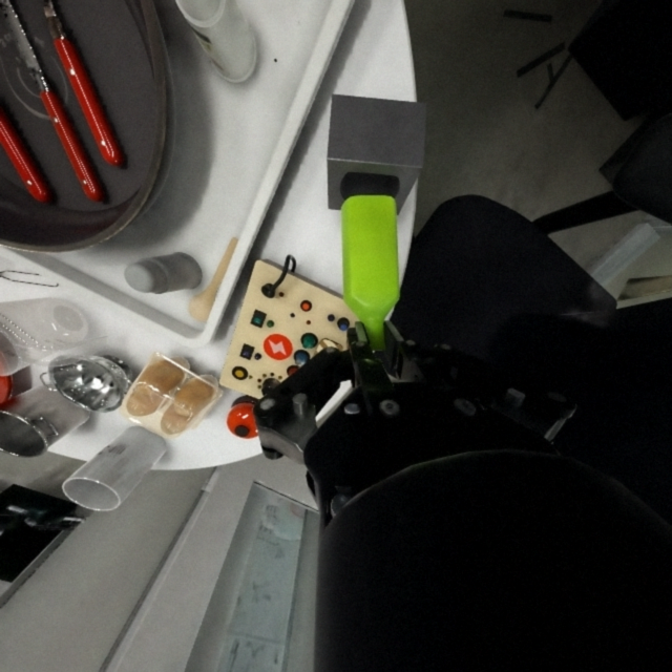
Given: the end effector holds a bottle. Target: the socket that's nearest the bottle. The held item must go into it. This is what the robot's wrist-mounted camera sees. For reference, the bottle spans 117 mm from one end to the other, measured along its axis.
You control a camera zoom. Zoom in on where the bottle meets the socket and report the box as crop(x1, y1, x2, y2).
crop(220, 90, 530, 400)
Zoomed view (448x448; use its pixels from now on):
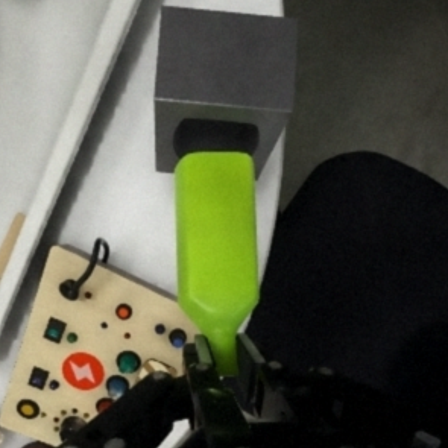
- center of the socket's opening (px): [214, 143]
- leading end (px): [213, 170]
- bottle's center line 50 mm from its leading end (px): [216, 255]
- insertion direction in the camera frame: [0.08, -1.00, 0.06]
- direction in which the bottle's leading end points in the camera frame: [-0.02, -1.00, 0.08]
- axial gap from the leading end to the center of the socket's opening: 16 mm
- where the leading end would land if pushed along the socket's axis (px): [214, 143]
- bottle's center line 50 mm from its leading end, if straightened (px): [207, 256]
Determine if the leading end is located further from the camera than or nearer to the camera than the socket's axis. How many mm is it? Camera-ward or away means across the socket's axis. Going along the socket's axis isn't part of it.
0 mm
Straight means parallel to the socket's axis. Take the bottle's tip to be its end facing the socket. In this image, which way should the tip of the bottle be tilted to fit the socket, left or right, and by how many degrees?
Right, 6 degrees
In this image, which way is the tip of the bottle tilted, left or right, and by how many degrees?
Left, 6 degrees
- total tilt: 6°
